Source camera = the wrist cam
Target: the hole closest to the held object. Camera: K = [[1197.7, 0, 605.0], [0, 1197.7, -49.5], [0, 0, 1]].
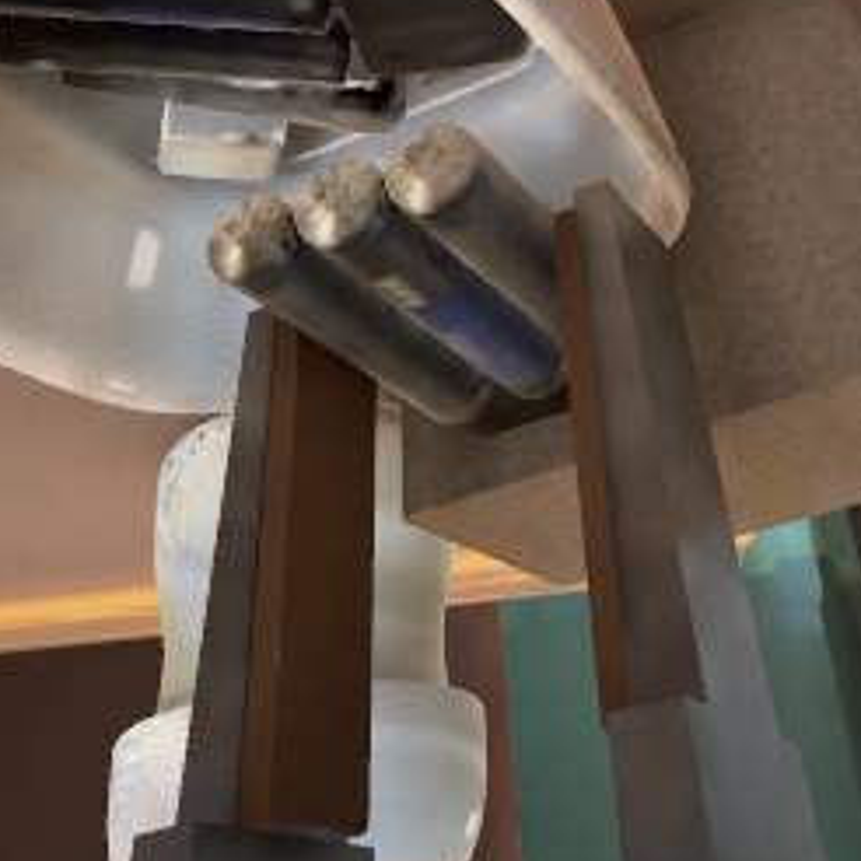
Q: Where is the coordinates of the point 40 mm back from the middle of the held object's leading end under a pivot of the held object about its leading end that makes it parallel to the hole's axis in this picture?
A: x=343, y=229
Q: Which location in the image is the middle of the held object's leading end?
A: x=542, y=362
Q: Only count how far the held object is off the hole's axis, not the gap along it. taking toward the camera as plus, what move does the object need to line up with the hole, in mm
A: -6.0 mm
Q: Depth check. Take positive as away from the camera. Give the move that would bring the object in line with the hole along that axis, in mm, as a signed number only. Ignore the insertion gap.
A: +6.0
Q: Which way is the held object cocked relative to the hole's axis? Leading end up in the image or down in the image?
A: down
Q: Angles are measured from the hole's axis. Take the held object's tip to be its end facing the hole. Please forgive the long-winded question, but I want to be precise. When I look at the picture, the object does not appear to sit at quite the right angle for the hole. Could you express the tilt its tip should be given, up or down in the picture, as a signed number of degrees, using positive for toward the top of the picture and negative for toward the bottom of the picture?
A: +2.5°
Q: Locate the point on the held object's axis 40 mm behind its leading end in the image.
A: x=353, y=213
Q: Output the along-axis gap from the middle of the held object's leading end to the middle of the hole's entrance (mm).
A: 12.9 mm
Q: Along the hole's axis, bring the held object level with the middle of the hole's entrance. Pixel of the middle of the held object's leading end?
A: x=591, y=395
